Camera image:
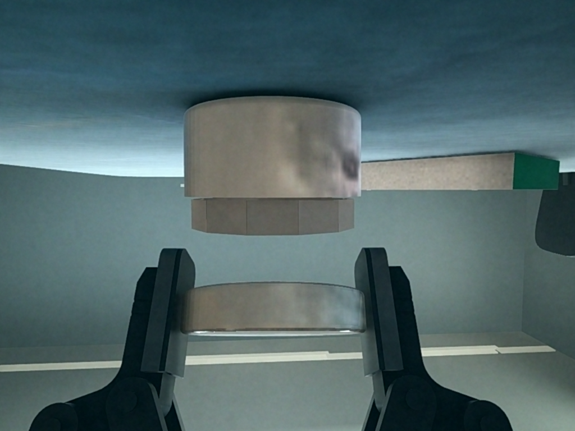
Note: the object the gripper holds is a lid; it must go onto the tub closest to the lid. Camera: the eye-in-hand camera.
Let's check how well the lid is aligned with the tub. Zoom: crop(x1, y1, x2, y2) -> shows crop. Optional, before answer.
crop(100, 111, 420, 431)
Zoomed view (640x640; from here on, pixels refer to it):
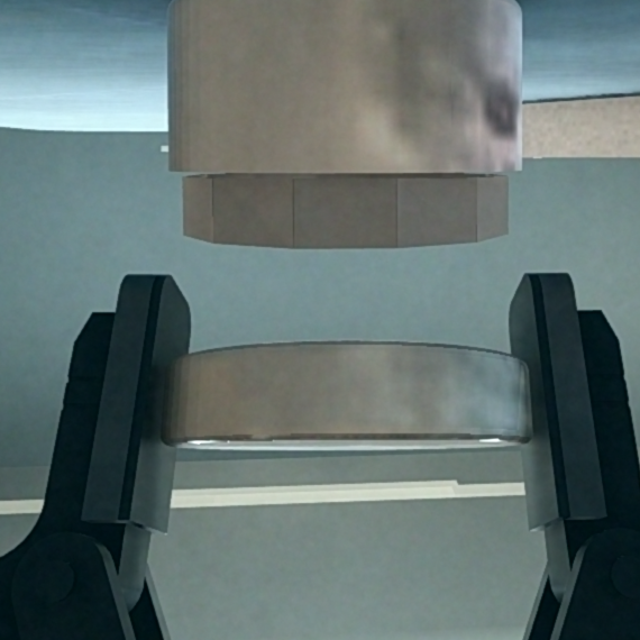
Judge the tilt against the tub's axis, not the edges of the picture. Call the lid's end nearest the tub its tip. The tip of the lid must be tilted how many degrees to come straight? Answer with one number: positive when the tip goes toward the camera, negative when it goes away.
+22°
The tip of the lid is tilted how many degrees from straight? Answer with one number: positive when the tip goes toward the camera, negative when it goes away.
-22°
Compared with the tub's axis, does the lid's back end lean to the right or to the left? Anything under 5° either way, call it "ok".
ok
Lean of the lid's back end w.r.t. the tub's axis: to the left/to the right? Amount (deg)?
0°
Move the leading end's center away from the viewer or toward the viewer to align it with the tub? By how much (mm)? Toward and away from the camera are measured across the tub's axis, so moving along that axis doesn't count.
away, 0.8 mm
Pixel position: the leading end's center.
(348, 366)
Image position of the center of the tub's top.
(346, 230)
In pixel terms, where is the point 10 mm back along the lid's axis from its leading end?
(348, 429)
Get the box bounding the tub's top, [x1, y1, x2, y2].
[183, 218, 505, 249]
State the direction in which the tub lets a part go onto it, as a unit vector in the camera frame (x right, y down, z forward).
[0.00, -1.00, -0.07]
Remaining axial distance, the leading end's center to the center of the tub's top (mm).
22.5 mm
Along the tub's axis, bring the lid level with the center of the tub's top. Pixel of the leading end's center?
(347, 231)
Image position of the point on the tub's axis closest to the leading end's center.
(347, 365)
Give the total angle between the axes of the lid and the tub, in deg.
22°
